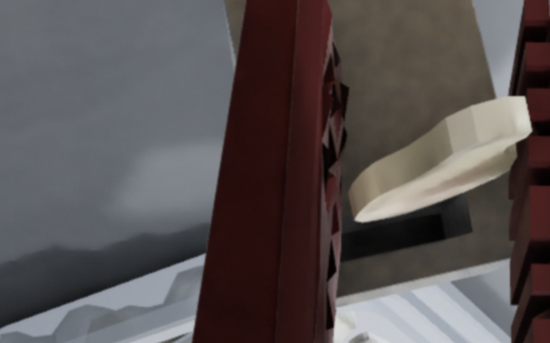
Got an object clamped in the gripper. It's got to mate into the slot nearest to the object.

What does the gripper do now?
Roll the object 6.1 degrees clockwise, as seen from its back end. Then guide it straight in.
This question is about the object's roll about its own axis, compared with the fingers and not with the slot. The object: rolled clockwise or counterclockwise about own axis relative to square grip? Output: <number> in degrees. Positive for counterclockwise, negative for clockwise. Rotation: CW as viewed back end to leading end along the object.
20.2
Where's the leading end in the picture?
[421, 194]
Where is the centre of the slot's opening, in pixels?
[397, 227]
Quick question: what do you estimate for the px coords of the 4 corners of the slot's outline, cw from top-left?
[318, 221], [464, 190], [475, 232], [327, 265]
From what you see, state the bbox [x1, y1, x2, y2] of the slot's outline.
[318, 190, 475, 265]
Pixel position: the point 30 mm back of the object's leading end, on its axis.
[470, 134]
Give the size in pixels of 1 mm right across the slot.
8.1
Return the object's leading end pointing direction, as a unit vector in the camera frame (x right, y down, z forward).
[-0.12, 0.21, 0.97]
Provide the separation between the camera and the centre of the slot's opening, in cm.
13.5 cm
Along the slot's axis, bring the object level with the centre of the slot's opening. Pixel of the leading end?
[395, 224]
